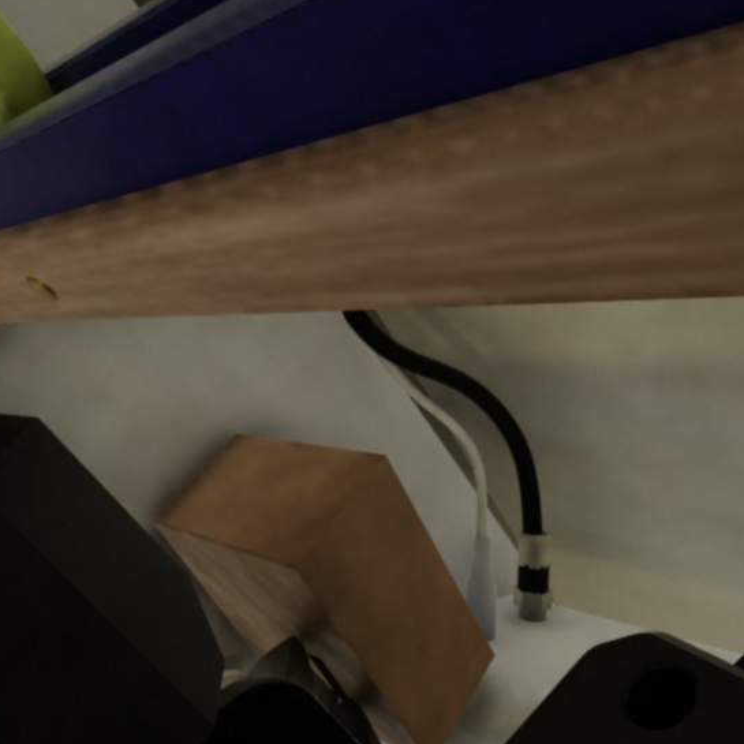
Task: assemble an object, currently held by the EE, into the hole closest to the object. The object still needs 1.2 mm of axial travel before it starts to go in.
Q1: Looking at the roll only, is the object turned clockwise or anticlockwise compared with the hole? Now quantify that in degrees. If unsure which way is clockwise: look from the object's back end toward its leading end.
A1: anticlockwise, 17°
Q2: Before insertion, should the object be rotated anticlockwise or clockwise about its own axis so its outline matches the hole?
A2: clockwise
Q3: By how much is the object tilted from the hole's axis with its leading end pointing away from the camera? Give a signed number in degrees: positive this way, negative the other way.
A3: -3
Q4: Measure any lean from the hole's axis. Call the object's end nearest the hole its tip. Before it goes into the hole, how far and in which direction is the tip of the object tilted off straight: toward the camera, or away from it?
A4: 3° toward the camera
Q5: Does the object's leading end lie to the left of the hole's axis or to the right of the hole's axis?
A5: left
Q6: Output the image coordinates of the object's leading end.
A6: (312, 671)
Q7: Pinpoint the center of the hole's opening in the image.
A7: (331, 680)
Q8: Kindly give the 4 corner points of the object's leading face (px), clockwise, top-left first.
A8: (283, 643), (291, 645), (341, 699), (332, 695)
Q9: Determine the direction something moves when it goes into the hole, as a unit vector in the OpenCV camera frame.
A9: [0.58, -0.62, 0.53]
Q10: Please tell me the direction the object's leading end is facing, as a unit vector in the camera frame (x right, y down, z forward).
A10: [0.60, -0.64, 0.48]
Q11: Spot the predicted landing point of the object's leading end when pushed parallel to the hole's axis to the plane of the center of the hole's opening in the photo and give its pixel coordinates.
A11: (315, 666)
